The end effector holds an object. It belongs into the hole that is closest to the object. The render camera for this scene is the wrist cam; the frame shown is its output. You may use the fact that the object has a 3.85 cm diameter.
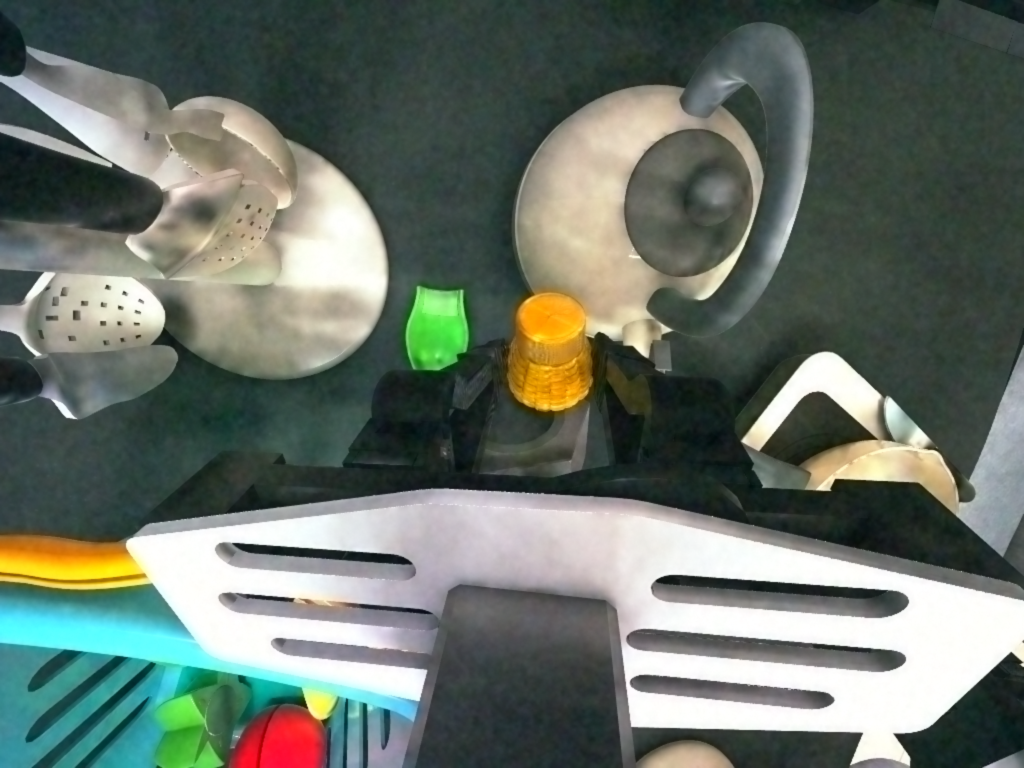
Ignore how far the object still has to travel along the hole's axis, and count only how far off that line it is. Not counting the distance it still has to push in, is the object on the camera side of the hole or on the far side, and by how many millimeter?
On the camera side, 1.6 mm.
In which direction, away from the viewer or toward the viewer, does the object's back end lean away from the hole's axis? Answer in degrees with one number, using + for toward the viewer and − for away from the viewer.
+18
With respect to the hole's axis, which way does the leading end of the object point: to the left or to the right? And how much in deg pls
1 degree right
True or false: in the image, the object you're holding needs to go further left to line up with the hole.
True
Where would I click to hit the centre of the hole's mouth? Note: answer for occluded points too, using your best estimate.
(512, 413)
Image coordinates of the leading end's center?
(549, 376)
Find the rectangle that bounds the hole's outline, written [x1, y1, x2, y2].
[470, 387, 554, 444]
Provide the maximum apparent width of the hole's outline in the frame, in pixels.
84
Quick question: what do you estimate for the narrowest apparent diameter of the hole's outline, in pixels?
56
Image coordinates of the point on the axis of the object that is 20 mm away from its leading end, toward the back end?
(550, 348)
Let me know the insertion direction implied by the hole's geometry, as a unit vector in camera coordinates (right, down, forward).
[0.05, 0.79, 0.61]
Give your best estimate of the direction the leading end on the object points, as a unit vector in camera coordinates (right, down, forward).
[0.07, 0.56, 0.83]
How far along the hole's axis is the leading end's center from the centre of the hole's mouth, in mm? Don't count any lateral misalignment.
23.5 mm
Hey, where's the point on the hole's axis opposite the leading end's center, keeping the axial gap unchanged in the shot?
(509, 375)
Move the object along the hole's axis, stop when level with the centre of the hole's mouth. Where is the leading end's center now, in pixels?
(549, 414)
